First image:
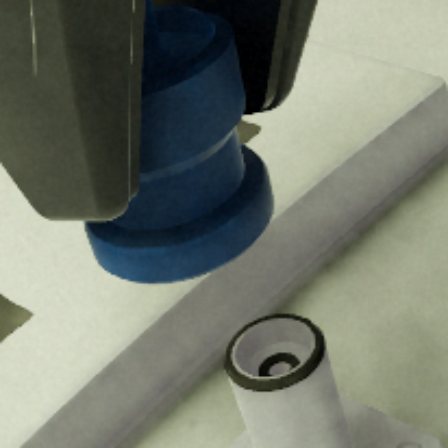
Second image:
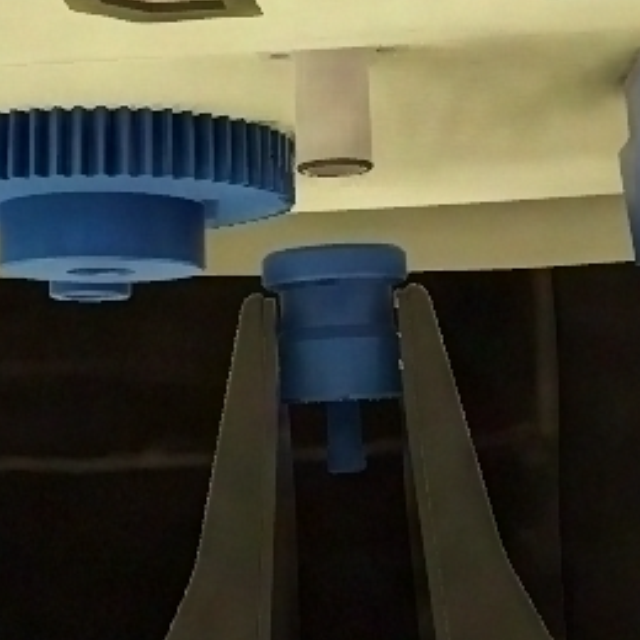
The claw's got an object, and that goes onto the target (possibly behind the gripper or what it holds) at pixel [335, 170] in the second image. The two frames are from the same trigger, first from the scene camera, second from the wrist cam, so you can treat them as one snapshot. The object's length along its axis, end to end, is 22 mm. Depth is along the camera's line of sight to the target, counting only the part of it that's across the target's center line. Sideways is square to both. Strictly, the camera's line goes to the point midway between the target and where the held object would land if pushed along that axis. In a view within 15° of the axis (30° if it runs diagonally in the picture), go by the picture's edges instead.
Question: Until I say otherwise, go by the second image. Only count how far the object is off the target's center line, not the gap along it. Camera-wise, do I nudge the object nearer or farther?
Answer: farther
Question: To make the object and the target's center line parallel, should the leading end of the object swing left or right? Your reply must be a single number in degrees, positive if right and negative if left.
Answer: 1
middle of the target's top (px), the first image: (273, 347)
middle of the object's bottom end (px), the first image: (183, 225)
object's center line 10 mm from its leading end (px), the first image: (153, 112)
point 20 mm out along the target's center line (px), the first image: (214, 131)
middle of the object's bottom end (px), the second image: (333, 252)
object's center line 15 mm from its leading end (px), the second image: (342, 398)
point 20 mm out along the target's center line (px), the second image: (342, 355)
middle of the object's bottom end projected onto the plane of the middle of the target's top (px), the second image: (329, 159)
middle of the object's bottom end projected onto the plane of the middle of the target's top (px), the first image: (213, 320)
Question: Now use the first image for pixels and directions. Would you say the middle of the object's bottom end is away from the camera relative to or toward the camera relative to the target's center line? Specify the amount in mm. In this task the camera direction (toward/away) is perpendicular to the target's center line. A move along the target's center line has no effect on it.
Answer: 5 mm away
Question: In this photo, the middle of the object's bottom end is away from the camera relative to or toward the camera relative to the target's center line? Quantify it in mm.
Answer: 5 mm away
